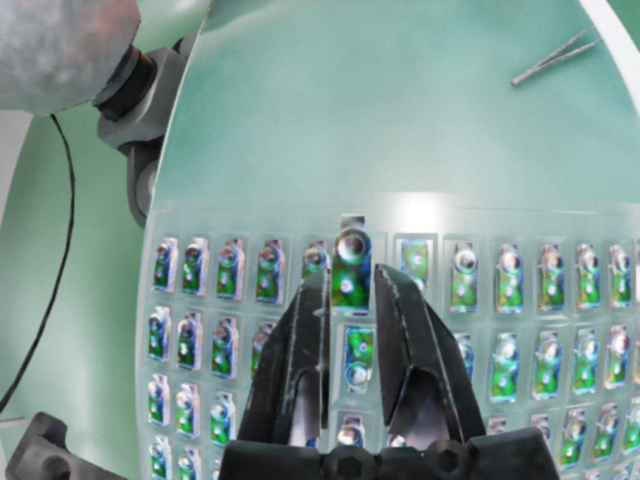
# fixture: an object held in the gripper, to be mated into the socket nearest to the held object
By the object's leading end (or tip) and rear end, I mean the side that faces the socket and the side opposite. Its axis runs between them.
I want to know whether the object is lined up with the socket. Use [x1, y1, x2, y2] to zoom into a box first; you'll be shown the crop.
[270, 200, 440, 370]
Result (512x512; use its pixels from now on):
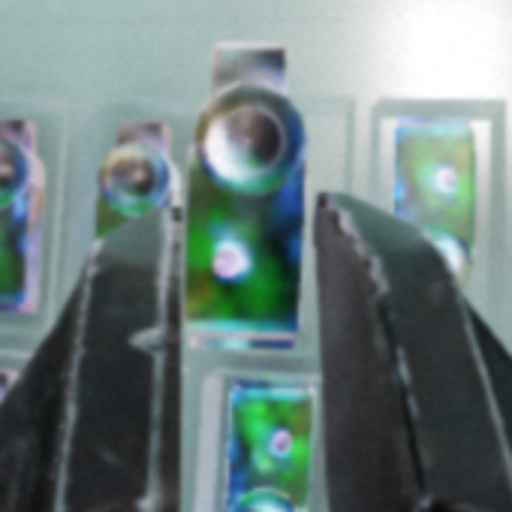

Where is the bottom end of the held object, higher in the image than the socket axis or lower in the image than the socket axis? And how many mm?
higher, 0.2 mm

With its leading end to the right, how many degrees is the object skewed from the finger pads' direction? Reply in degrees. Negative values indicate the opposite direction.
0.0

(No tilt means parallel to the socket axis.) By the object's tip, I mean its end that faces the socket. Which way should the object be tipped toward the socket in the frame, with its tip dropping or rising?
dropping
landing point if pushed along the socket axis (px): [280, 223]

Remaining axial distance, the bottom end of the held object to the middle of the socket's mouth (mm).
Hard to tell from nearly end-on: probably 32 to 48 mm. A side view would settle it.
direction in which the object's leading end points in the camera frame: [0.04, -0.11, 0.99]
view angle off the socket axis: 8.2°

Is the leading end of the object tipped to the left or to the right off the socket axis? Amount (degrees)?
left, 10.9°
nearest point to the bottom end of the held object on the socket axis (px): [245, 189]
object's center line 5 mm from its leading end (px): [246, 196]
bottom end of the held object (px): [243, 188]
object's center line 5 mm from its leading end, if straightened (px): [237, 182]
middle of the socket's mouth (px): [281, 224]

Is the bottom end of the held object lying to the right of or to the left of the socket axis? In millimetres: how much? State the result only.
left, 0.2 mm
